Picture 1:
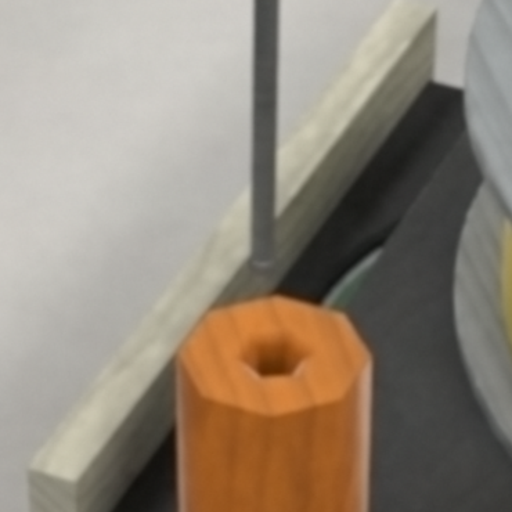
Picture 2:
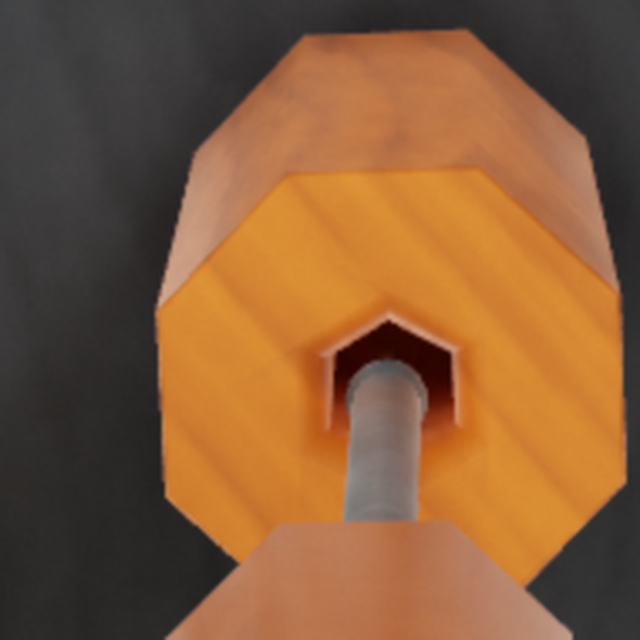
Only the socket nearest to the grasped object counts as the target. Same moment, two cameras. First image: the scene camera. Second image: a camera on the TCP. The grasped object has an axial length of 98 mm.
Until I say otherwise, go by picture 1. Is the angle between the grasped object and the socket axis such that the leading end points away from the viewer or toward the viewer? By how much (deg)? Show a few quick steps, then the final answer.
If it were straight, the grasped object would be seen about 53° from end-on
It's seen about 53° from end-on
Its tail end leans 53 - 53 = 0°
Final answer: 0°
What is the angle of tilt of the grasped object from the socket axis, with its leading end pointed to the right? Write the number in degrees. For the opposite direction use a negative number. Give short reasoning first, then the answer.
Leading end at (262, 274)
30 mm back along its center line: (265, 61)
If it were straight, that would be at (262, 61)
The difference has a component of 3.5 px to the right
At about 8.88 px/mm, that's 3.5 / 8.88 = 0.4 mm
Its tail end leans asin(0.4 / 30) = 1° that way, so its leading end points to the left
Final answer: -1
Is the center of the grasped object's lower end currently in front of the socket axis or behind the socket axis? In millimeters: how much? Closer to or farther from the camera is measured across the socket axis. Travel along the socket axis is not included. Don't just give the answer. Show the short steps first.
Picture 1: leading end at (262, 274), socket at (273, 353)
Picture 2: leading end at (386, 391), socket at (391, 396)
Let g be the gap along the axis, d the offset away from picture 1's camera, and s the offset to the right in picture 1
s ≈ -1.4 mm
In picture 1 it looks 9.4 mm out along the axis: 0.78 g + 0.62 d = 9.4
In picture 2 it looks -0.2 mm out along the axis: 0.22 g + 0.87 d + 0.44 s = -0.2
Solving: g = 14.6 mm, d = -3.2 mm
Final answer: 3.2 mm in front
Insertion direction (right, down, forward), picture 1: [-0.03, 0.80, 0.59]
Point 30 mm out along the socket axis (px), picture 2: (389, 556)
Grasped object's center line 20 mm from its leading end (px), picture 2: (380, 505)
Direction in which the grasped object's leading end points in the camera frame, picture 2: [0.06, -0.19, 0.98]
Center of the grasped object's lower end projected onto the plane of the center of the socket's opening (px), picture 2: (387, 323)
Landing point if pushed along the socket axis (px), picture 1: (262, 370)
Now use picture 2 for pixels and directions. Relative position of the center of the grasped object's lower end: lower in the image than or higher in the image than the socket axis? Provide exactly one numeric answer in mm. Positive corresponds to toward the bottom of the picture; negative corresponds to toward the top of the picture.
-3.5
